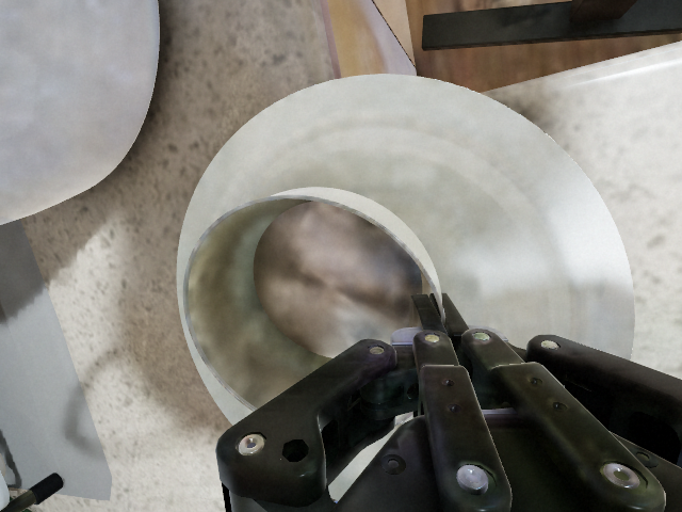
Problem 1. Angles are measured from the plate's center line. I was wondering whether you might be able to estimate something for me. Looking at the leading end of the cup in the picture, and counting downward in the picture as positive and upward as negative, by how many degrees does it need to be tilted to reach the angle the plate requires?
+8.9°
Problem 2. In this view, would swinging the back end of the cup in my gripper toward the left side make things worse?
No
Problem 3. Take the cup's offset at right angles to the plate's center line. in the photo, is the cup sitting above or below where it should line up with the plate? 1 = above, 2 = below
1
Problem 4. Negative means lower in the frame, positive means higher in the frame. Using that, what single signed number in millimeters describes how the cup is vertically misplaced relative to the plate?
+20.1 mm
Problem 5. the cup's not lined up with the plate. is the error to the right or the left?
to the left
